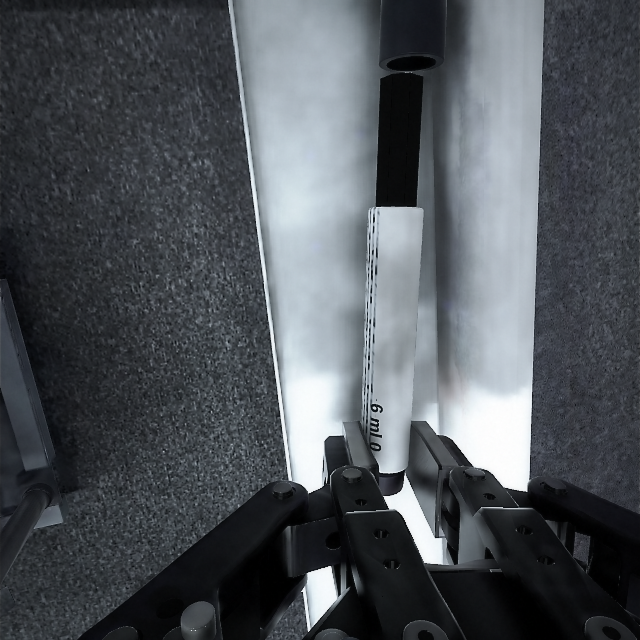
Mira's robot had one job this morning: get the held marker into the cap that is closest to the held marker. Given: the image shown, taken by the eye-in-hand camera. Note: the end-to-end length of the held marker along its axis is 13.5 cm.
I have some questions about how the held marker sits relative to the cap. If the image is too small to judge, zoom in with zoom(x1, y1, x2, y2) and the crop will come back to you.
zoom(280, 0, 540, 260)
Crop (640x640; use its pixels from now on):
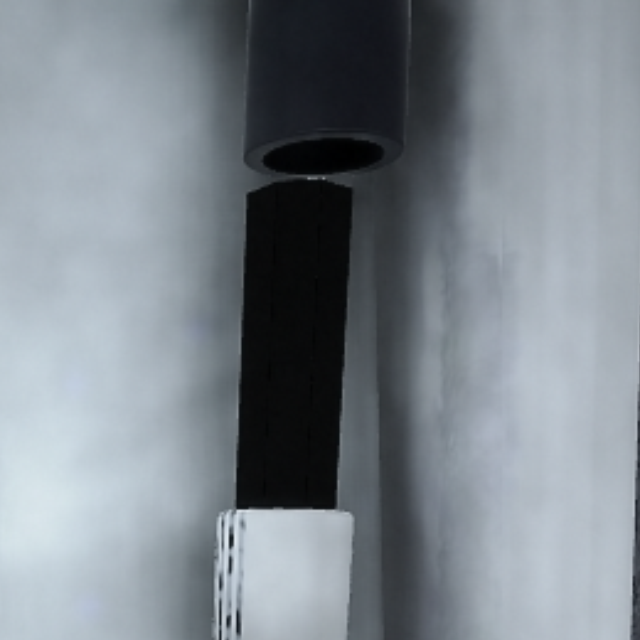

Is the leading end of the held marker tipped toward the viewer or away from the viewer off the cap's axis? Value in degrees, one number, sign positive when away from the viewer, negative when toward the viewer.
4

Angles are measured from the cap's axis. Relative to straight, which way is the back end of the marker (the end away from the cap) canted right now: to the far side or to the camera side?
Camera side

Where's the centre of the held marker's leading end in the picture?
[299, 198]

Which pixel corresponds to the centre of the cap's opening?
[323, 154]

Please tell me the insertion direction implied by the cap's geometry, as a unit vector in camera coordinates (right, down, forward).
[-0.01, -0.97, -0.25]

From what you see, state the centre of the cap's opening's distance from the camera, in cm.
16.3 cm

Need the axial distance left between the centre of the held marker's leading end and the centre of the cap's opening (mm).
5.6

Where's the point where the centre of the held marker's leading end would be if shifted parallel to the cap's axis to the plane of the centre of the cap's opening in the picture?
[301, 149]

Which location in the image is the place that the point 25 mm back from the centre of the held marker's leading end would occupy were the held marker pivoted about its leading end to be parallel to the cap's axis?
[292, 408]
